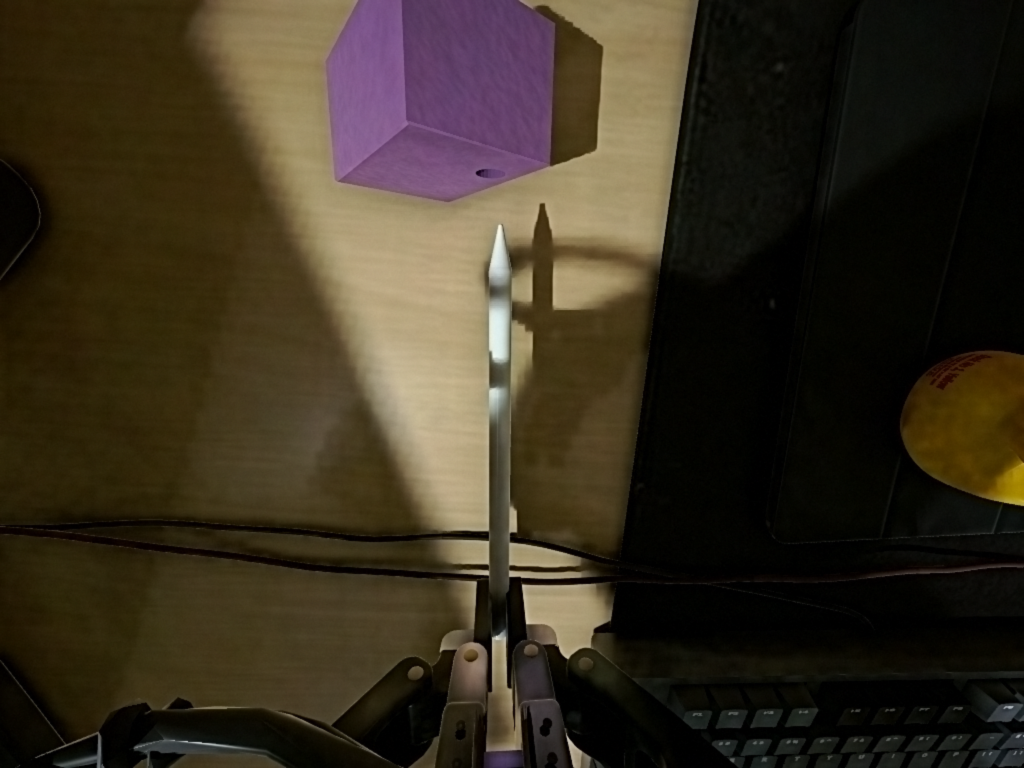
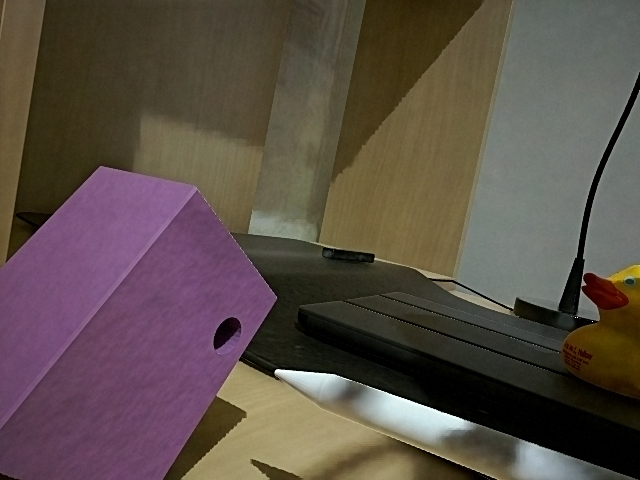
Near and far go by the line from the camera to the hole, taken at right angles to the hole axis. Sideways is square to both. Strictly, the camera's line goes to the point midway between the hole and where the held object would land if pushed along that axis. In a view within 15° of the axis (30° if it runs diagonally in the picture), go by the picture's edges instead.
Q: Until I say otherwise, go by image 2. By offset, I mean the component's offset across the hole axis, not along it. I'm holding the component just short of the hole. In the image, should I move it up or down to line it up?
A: up
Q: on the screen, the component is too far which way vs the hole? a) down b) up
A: a
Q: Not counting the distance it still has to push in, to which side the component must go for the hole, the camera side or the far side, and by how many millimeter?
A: To the camera side, 5.6 mm.
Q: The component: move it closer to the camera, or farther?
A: Closer
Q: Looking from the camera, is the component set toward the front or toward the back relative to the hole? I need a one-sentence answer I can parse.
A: It is set toward the back.
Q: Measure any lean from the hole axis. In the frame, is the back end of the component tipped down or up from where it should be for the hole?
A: up
